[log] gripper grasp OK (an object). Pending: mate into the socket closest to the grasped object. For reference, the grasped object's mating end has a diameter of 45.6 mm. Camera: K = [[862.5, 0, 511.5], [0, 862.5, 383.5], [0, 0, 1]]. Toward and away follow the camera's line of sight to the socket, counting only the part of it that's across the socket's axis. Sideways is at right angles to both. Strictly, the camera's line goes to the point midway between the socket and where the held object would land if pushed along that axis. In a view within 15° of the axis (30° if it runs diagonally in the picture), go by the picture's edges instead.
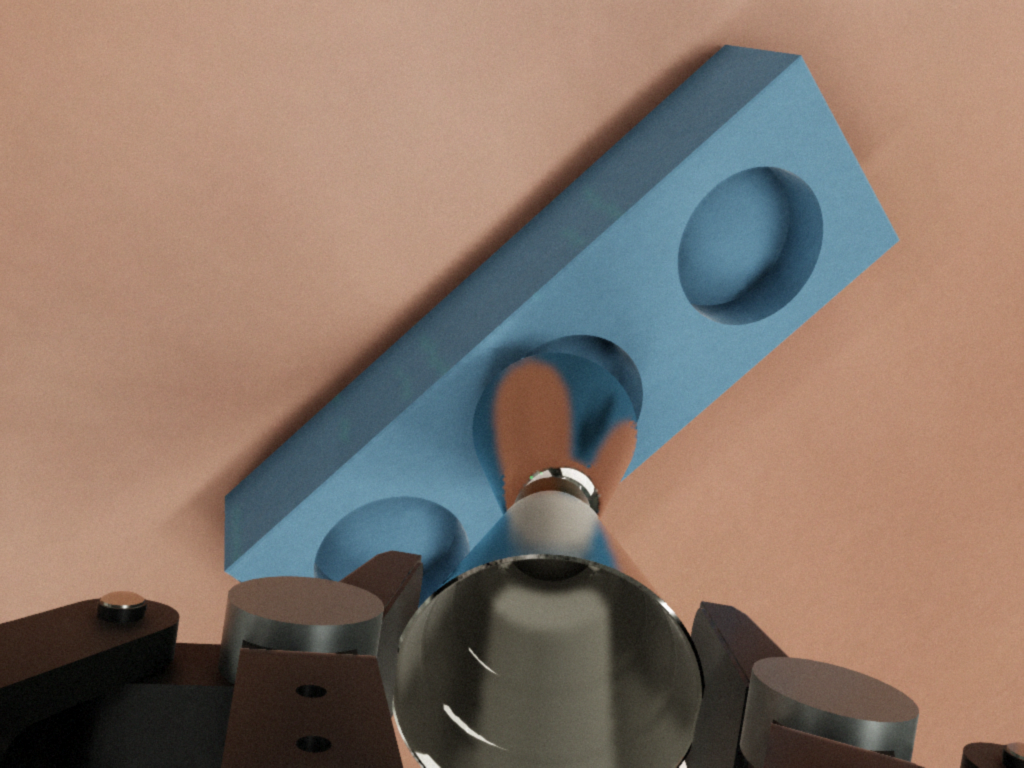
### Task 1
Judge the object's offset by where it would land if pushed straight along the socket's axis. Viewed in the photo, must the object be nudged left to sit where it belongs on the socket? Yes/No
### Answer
No
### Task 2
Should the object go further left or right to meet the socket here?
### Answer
right
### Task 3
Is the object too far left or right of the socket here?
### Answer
left
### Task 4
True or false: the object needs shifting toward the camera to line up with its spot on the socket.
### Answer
False
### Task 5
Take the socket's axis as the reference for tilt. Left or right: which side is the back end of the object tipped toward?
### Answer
Left
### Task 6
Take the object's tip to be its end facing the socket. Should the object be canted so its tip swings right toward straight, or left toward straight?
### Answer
Left
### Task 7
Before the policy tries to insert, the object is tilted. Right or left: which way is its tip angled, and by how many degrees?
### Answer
Right, 11 degrees
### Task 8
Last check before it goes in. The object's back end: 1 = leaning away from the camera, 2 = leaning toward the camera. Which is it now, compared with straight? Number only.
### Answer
2
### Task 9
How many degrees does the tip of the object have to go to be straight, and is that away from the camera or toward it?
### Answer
19°, toward the camera
